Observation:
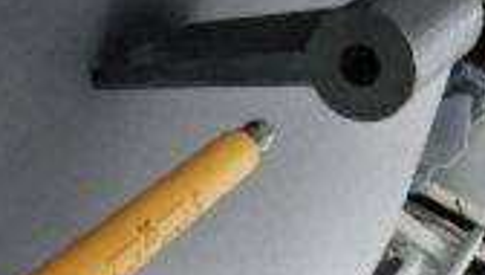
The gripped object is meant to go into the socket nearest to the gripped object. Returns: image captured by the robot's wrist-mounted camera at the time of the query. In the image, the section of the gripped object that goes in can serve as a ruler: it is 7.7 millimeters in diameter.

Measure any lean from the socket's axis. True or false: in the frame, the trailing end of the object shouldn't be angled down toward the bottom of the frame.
False
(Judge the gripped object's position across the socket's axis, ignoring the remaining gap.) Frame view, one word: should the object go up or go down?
up
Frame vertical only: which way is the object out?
Toward the bottom
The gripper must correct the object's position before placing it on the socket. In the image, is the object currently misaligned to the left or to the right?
To the left
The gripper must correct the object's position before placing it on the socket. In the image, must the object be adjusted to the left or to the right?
To the right
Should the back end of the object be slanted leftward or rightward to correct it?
It should be slanted leftward.
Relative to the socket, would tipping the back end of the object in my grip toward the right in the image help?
No
